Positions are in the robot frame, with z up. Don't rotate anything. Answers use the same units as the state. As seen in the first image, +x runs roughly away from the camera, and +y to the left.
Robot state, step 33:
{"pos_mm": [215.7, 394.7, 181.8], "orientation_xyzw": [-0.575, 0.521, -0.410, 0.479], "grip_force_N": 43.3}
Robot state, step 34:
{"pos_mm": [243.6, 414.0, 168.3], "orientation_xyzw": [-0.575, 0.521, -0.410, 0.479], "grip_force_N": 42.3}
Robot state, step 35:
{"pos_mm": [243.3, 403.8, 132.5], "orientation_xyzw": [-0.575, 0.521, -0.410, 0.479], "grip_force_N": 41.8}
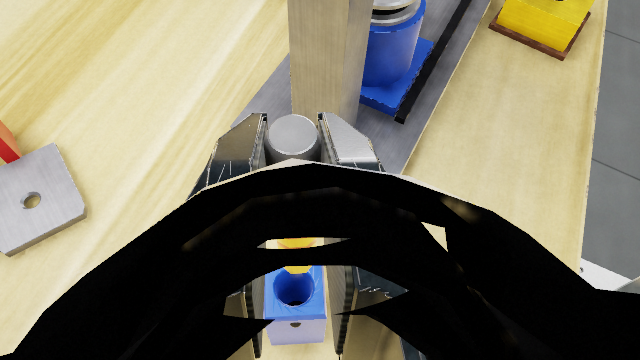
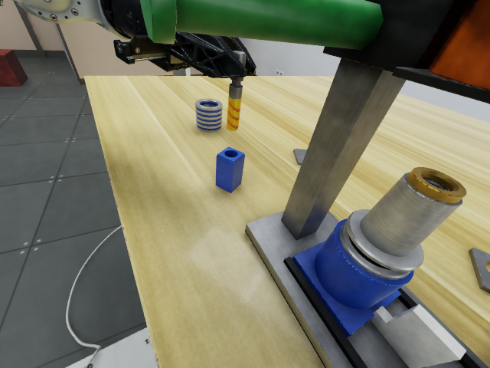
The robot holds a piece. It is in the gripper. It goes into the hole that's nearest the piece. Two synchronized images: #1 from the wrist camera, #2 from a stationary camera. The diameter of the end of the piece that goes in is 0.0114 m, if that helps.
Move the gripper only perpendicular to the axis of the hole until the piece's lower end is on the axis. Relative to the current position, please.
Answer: [-0.2, 1.9, 0.0]
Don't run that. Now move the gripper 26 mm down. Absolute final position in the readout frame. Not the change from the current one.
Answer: [243.3, 403.8, 106.5]
